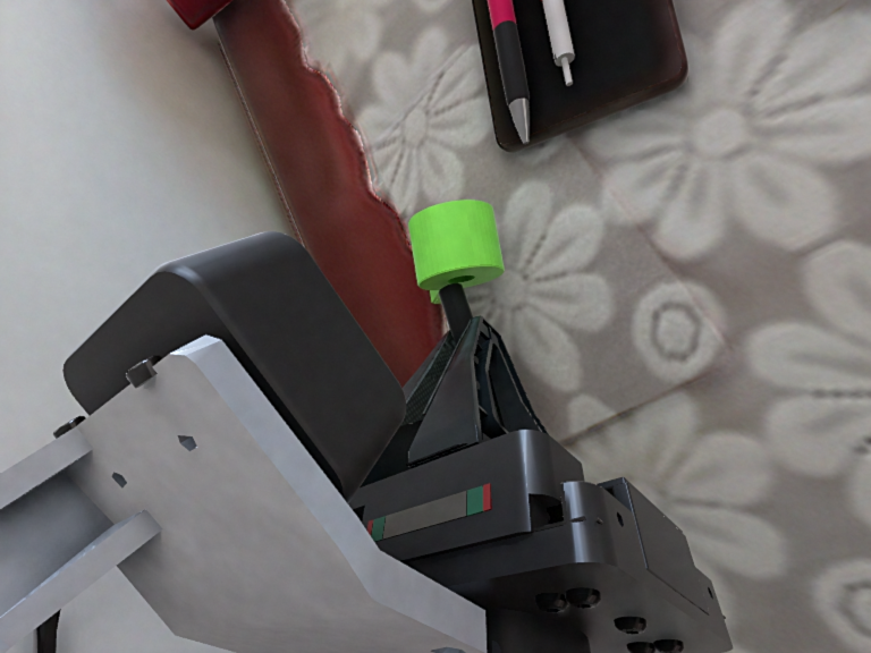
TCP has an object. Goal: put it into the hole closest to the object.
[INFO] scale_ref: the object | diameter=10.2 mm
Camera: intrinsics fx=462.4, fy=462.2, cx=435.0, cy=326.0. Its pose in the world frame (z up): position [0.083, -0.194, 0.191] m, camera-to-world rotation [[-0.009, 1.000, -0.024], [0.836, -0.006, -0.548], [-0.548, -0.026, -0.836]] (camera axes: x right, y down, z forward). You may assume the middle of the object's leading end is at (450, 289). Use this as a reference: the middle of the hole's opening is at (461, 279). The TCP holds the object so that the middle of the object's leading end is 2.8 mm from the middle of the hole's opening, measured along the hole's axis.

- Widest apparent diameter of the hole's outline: 28 px
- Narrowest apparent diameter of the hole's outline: 6 px
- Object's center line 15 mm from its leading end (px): (461, 322)
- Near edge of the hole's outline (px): (460, 276)
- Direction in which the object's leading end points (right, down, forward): [-0.28, -0.89, 0.35]
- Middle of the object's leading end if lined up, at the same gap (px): (462, 286)
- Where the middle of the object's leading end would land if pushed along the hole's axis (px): (449, 283)
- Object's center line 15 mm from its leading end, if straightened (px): (456, 326)
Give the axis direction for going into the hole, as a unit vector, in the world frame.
[-0.98, -0.20, 0.00]
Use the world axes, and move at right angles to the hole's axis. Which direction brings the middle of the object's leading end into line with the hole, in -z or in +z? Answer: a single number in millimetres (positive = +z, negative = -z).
0.0
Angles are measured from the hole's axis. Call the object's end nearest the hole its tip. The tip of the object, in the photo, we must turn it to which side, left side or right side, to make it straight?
right
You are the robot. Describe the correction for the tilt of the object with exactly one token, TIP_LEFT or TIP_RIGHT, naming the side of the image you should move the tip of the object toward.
TIP_RIGHT
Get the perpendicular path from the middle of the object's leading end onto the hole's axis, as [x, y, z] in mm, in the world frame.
[-1.1, 5.5, 0.0]
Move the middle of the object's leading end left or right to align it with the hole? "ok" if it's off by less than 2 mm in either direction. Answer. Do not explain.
Right
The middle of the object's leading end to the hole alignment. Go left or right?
Right
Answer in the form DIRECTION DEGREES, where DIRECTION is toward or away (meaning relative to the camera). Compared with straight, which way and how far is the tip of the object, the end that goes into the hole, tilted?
away 13
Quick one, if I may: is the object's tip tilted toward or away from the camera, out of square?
Away
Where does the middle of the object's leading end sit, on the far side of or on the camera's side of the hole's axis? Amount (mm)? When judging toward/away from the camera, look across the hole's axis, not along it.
Far side, 2.8 mm
